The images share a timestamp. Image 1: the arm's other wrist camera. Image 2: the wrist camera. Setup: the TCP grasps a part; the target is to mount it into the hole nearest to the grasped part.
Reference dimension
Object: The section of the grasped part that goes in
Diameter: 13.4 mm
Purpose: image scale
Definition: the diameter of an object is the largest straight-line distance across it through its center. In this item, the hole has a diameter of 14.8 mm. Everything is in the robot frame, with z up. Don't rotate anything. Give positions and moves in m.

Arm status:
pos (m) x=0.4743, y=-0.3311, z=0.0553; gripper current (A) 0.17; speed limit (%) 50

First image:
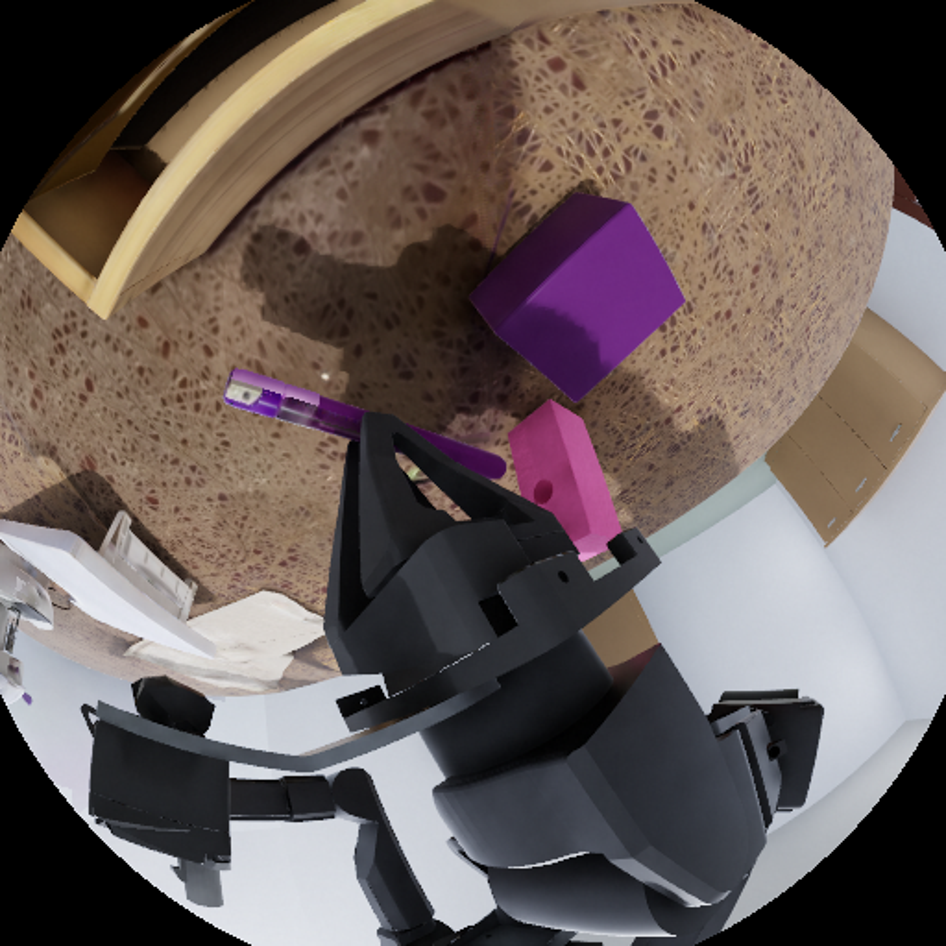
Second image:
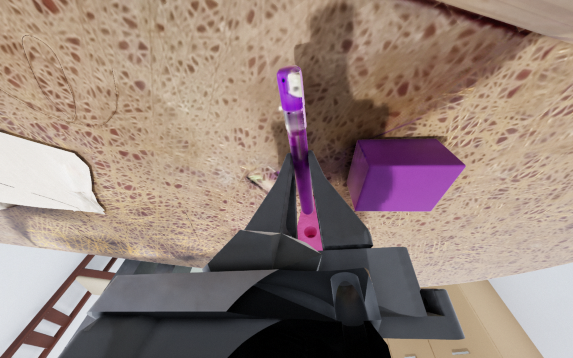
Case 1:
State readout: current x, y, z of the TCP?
x=0.4743, y=-0.3311, z=0.0553
